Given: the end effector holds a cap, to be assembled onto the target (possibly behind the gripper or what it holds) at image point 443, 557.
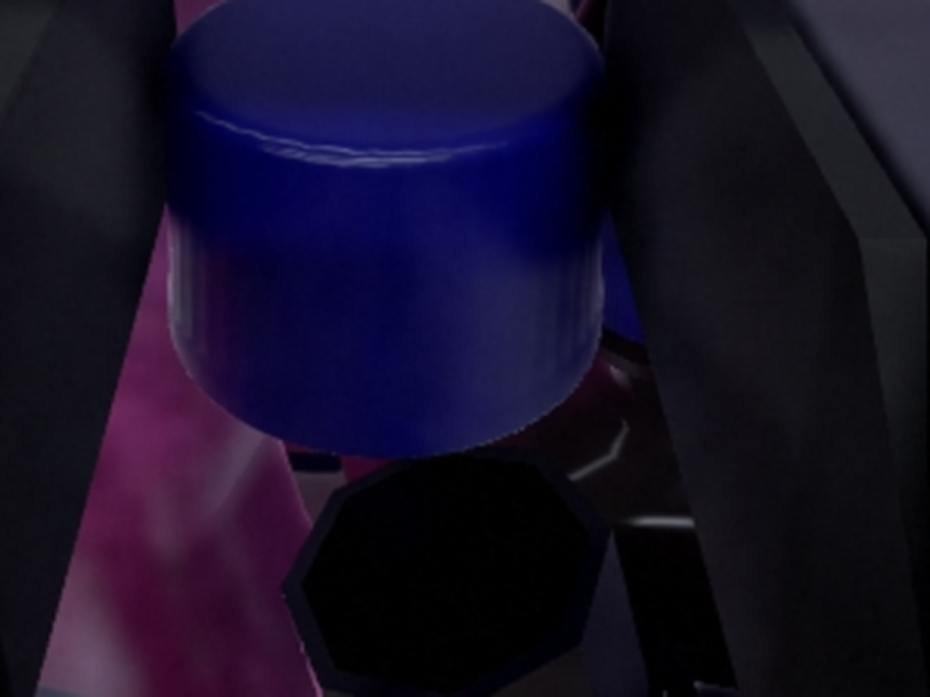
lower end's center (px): (384, 300)
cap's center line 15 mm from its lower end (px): (384, 101)
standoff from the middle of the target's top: 18.3 mm
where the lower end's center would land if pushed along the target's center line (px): (446, 512)
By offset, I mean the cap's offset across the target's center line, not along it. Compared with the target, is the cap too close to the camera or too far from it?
Too far
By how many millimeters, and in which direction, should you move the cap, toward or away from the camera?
3.8 mm toward the camera
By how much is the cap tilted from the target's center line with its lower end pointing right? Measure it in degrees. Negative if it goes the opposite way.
-13
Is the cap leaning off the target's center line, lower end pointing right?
no
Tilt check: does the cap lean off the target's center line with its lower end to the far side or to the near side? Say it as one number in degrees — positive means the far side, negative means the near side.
5
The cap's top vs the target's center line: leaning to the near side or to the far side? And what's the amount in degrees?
near side, 5°
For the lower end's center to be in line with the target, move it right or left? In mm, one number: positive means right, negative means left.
-1.1
